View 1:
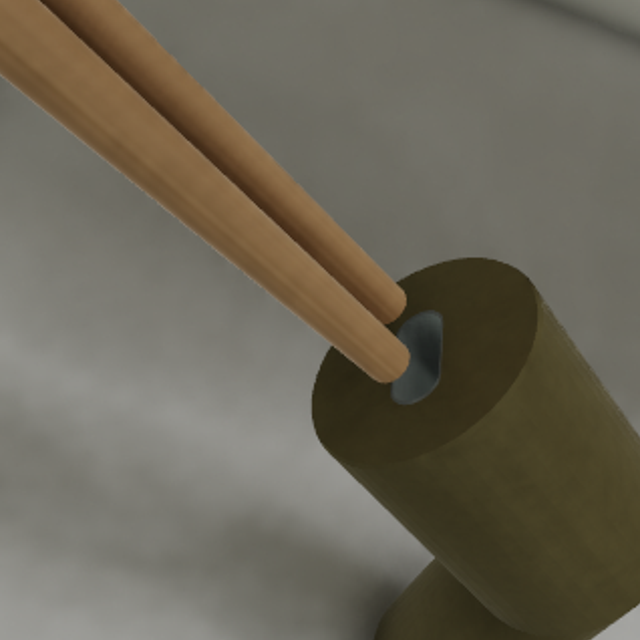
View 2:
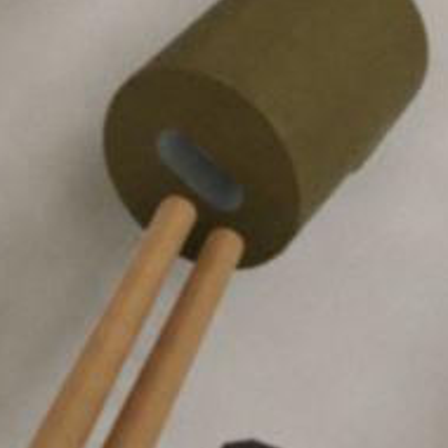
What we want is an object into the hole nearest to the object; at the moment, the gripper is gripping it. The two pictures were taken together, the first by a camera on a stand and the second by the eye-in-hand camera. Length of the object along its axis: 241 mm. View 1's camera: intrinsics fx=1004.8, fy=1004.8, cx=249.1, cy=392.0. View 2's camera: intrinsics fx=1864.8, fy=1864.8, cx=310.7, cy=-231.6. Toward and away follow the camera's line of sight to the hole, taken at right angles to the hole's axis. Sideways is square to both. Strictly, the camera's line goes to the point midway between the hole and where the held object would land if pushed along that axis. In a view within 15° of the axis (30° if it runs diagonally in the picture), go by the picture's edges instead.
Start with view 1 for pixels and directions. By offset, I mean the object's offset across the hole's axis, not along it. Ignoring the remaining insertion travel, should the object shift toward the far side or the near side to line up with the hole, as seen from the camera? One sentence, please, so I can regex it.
It should shift toward the far side.
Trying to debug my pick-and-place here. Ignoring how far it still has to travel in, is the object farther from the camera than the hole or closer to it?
Closer
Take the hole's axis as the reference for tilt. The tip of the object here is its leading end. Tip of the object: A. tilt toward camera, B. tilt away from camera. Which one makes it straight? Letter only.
A
